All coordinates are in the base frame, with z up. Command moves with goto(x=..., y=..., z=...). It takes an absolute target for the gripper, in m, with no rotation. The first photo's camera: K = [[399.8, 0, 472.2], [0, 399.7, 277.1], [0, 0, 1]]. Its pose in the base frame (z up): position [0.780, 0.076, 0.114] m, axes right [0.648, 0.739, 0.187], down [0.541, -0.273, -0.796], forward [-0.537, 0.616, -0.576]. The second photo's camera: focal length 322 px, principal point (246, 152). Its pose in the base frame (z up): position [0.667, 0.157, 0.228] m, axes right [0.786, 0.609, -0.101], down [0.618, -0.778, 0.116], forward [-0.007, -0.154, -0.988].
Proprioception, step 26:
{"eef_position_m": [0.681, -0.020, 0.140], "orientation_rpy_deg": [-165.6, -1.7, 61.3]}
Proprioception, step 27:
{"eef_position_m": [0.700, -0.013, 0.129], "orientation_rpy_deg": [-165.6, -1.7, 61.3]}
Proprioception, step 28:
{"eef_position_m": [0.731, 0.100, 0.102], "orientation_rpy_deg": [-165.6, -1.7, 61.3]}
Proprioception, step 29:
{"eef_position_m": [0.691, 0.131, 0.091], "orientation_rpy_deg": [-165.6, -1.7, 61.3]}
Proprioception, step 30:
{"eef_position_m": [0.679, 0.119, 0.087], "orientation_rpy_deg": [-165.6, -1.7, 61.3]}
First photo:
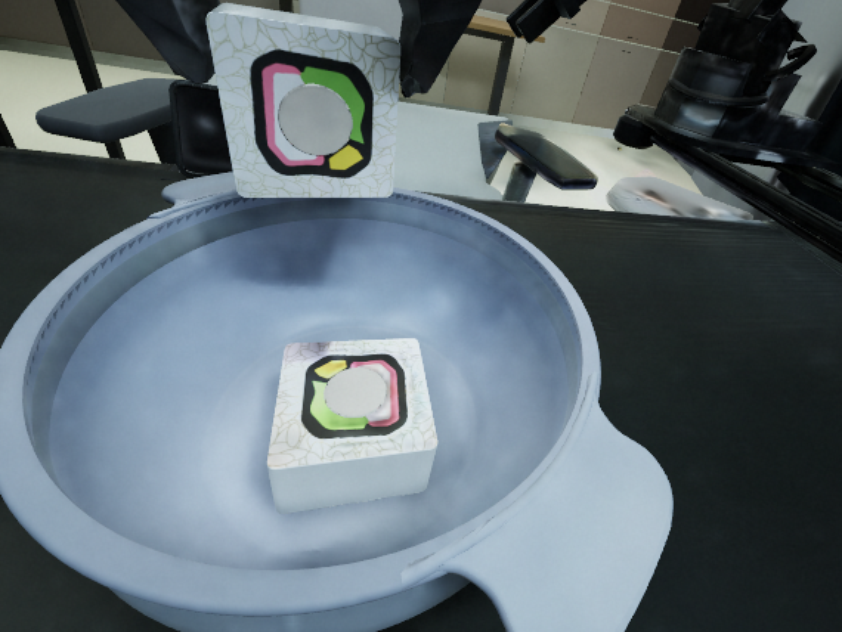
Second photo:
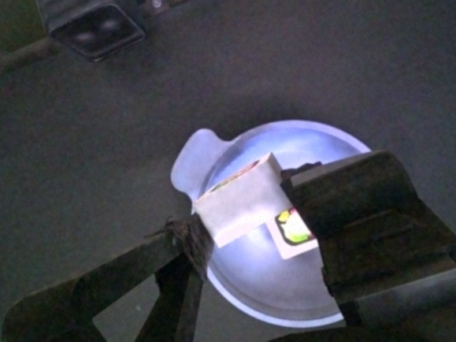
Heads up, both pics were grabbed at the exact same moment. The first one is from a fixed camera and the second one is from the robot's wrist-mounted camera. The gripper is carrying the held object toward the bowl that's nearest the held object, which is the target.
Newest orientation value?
[-165.6, -1.7, 61.3]
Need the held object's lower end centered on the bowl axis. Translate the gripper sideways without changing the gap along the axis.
goto(x=0.713, y=0.112, z=0.087)
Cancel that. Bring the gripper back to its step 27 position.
goto(x=0.700, y=-0.013, z=0.129)
